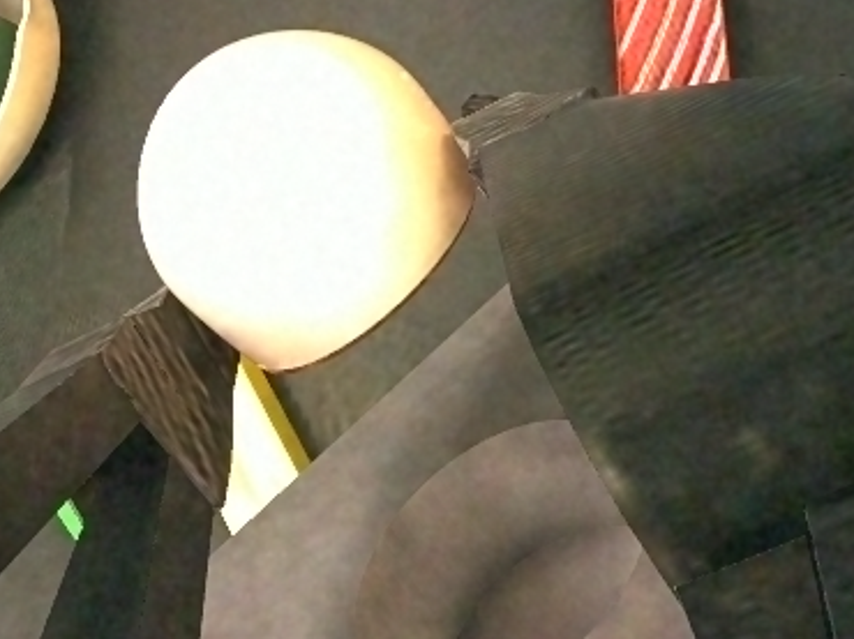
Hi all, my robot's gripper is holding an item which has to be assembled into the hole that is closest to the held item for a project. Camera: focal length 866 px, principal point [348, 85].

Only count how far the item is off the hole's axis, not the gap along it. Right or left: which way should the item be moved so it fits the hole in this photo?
left
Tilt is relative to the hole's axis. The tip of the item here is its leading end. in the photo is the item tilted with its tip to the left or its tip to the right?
right
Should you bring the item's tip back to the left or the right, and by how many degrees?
The left, 7.7°
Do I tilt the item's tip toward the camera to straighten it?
Yes.
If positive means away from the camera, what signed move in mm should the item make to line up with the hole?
-6 mm
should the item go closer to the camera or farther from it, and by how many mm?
closer to the camera, 6 mm
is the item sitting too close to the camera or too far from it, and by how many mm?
too far from the camera, 6 mm
